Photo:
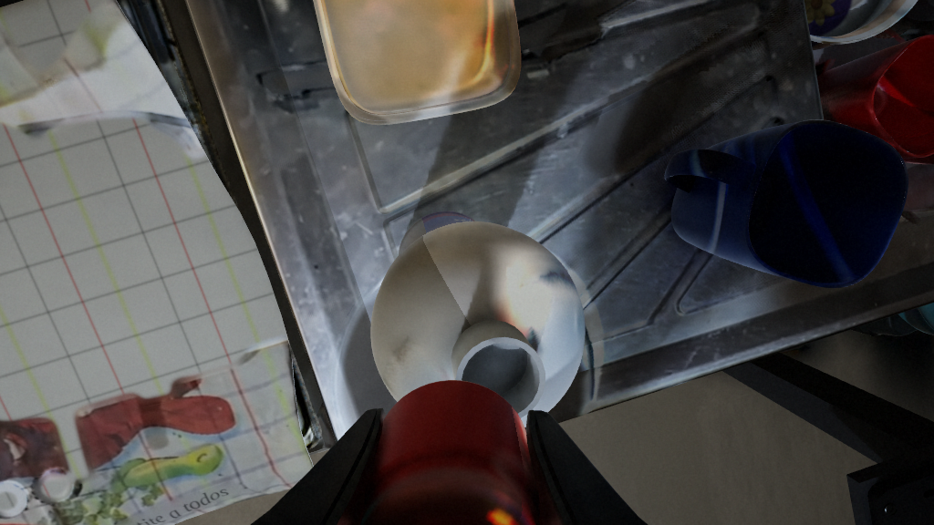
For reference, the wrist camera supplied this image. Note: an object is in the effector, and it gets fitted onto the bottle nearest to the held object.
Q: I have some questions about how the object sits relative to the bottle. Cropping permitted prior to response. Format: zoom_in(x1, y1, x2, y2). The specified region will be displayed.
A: zoom_in(280, 225, 580, 525)
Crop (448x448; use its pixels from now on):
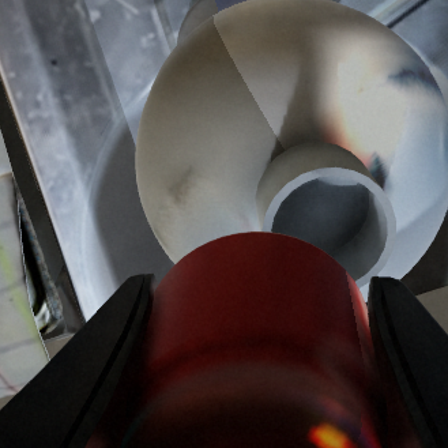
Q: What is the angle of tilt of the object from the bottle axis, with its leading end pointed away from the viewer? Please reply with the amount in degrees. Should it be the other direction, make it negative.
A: -3
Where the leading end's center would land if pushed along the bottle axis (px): (246, 244)
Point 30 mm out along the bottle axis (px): (369, 323)
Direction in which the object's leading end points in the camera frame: [-0.01, -0.22, 0.97]
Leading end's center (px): (258, 328)
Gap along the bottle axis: 27.2 mm
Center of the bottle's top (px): (329, 233)
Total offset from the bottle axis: 13.9 mm
